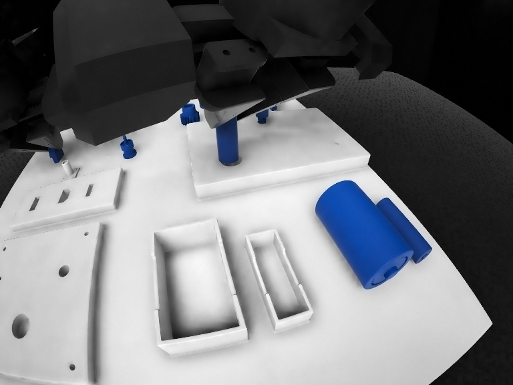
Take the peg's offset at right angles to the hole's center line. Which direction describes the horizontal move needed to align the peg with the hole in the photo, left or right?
Right
